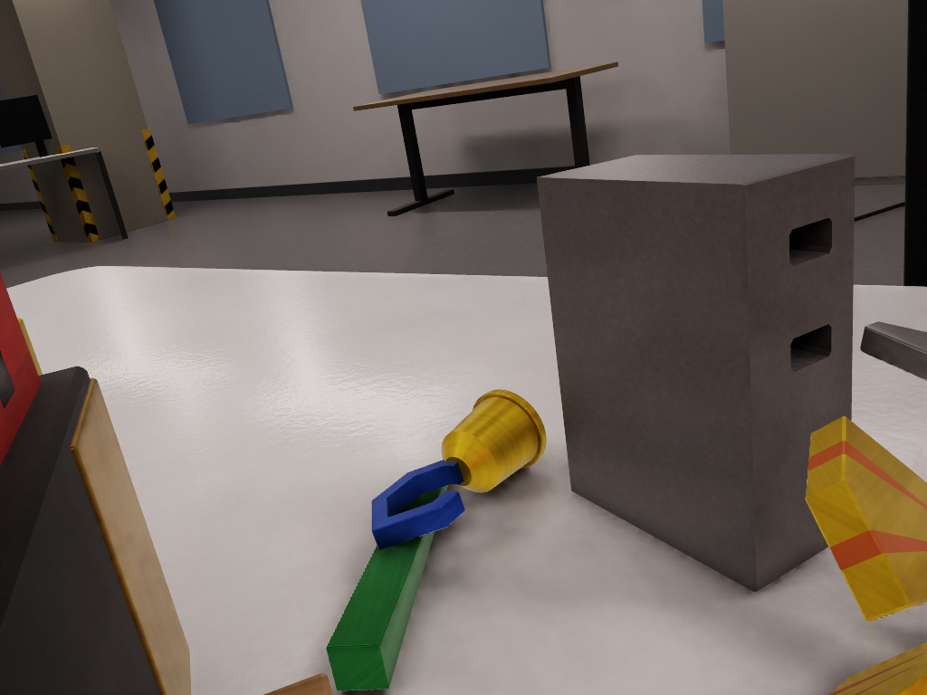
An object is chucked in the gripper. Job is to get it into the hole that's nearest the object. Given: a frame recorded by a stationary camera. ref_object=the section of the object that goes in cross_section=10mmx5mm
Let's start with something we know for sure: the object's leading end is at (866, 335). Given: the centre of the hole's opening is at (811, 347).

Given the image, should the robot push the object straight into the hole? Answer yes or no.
No. Swing the object's back end 6° up in the image and 5° closer to the camera, pivoting on its leading end. Turn it 6° counterclockwise, as seen from its back end. Shift the object 4.1 mm down in the image and 1.9 mm closer to the camera. Then guide it straight in.
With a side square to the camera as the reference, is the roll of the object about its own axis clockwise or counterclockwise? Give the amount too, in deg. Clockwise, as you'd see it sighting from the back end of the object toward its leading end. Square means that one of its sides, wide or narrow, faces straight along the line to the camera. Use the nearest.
counterclockwise, 20°
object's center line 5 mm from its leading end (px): (895, 344)
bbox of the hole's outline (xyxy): [790, 322, 831, 373]
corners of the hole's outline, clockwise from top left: (790, 339), (831, 322), (831, 355), (790, 373)
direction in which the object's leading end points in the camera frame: [-0.57, -0.31, 0.76]
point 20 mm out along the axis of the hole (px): (923, 373)
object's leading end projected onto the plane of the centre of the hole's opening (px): (823, 327)
